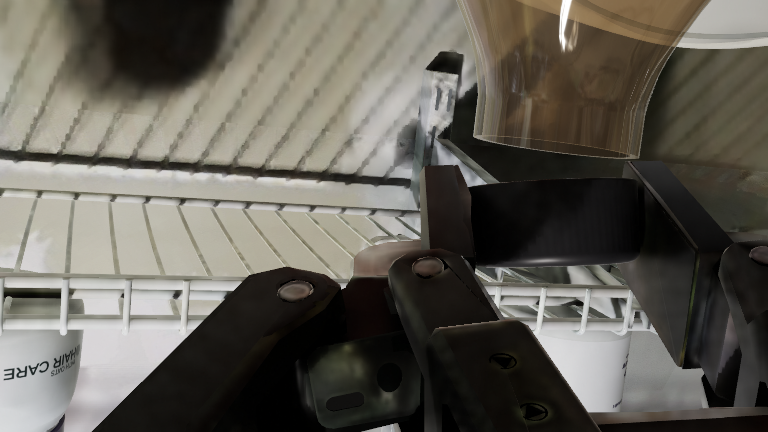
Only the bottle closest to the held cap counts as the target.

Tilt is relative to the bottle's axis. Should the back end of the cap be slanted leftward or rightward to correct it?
It should be slanted leftward.
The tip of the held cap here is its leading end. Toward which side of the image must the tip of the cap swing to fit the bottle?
Right
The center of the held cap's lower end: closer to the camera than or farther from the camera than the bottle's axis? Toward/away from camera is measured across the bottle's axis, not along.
farther
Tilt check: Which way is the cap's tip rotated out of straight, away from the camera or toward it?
The tip is rotated 9° away from the camera.
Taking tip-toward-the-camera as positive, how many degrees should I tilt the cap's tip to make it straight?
9 degrees
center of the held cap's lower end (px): (549, 184)
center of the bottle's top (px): (555, 146)
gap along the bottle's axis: 8 mm
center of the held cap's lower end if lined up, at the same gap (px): (548, 193)
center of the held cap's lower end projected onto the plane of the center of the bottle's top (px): (555, 141)
